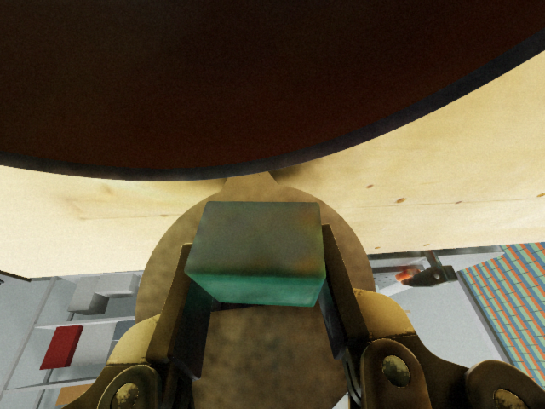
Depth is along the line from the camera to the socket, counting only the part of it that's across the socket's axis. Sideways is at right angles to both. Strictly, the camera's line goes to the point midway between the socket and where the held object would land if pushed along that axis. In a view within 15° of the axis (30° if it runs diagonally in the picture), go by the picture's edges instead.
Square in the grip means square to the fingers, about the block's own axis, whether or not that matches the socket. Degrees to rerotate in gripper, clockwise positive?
-9°

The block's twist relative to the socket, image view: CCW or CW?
CW

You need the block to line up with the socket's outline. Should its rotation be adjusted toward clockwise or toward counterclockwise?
It should be adjusted toward counterclockwise.

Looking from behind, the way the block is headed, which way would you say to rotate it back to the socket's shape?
Counterclockwise.

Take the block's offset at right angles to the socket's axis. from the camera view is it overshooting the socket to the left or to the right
to the right

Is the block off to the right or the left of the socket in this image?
The right

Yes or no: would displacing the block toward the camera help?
No

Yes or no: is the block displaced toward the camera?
Yes

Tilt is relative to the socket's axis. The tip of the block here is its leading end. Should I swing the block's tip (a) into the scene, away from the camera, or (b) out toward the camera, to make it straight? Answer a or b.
a

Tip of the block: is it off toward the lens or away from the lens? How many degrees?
Toward the lens, 4°

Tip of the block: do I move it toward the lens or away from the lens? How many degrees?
Away from the lens, 4°
